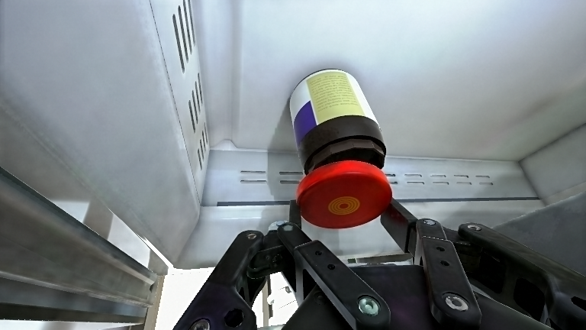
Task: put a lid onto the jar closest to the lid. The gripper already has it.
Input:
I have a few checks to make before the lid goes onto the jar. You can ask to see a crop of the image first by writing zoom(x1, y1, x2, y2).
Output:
zoom(230, 110, 410, 290)
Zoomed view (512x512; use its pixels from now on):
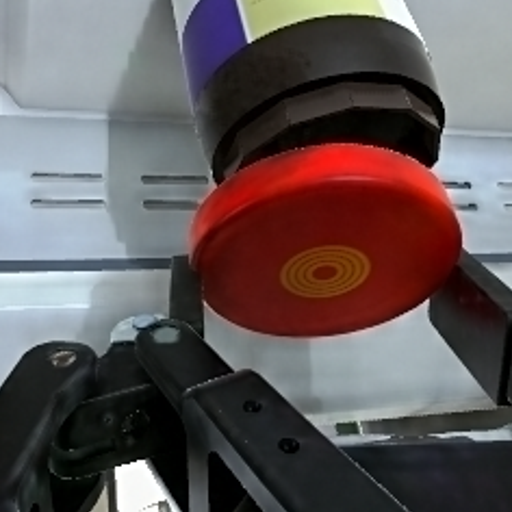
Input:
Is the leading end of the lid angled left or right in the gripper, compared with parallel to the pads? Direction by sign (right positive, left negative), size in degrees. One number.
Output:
0
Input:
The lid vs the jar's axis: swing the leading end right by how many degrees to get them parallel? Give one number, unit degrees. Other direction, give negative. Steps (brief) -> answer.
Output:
Leading end at (316,236)
10 mm back along its center line: (324,269)
If it were straight, that would be at (326,273)
The difference has a component of 1.5 px left
At about 4.25 px/mm, that's 1.5 / 4.25 = 0.4 mm
Its tail end leans asin(0.4 / 10) = 2° that way, so its leading end points right
=> -2
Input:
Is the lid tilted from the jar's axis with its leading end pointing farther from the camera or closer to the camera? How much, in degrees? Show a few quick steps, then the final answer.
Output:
Leading end at (316,236)
10 mm back along its center line: (324,269)
If it were straight, that would be at (326,273)
The difference has a component of 3.3 px closer to the camera
At about 1.62 px/mm, that's 3.3 / 1.62 = 2.0 mm
Its tail end leans asin(2.0 / 10) = 12° that way, so its leading end points farther from the camera
=> farther, 12°
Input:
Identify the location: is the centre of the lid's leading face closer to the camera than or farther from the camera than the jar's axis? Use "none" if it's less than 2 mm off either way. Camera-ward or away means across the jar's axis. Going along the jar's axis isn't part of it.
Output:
closer
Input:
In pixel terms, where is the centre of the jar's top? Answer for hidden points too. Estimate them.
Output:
(333,175)
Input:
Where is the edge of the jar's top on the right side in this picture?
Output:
(443,145)
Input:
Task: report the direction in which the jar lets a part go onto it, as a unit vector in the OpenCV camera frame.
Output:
[-0.12, -0.81, 0.57]
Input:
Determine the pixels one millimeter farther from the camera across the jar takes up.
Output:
1.9
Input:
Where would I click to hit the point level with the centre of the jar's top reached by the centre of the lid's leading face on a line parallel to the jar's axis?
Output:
(300,178)
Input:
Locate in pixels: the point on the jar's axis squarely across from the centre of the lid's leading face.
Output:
(351,232)
